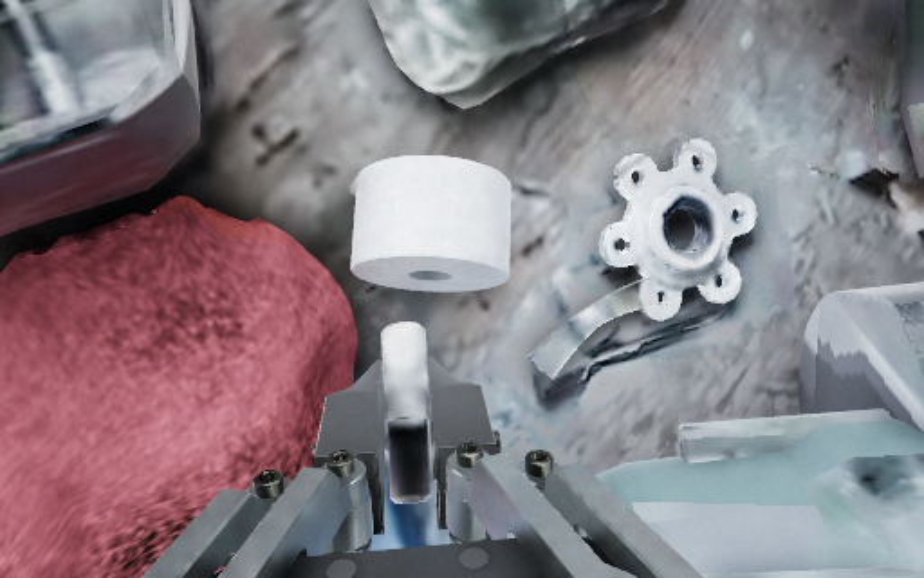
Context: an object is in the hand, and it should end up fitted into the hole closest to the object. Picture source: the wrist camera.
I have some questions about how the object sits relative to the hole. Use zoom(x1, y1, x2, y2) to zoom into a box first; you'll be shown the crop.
zoom(190, 180, 520, 510)
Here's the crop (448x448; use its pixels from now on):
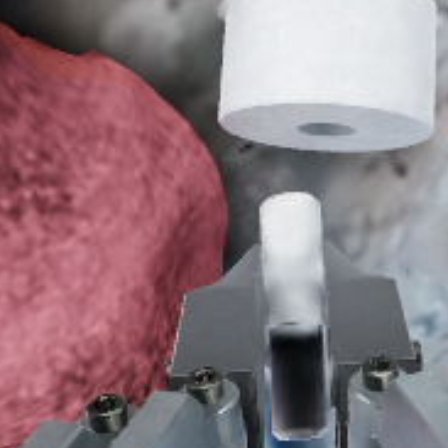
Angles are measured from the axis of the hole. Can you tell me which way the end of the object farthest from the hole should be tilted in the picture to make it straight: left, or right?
Left
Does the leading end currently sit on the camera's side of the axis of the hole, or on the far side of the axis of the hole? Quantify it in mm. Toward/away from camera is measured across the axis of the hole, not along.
Unclear from this view: somewhere between 6.0 mm to the camera's side and 5.0 mm to the far side. A closer look or another angle would help.
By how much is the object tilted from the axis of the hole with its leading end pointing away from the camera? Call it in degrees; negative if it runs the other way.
8
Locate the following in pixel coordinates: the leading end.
(290, 199)
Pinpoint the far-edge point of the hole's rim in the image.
(325, 136)
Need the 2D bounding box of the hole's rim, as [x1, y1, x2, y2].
[296, 122, 356, 136]
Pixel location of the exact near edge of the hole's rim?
(327, 122)
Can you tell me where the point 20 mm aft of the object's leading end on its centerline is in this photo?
(294, 292)
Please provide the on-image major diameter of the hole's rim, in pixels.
60
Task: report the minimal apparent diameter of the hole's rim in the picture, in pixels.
14
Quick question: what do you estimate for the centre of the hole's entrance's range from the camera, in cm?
19.8 cm
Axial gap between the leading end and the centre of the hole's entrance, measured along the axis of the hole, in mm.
16.5 mm
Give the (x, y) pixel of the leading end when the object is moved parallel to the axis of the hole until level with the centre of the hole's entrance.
(294, 124)
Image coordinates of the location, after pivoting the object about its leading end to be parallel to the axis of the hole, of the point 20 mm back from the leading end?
(285, 293)
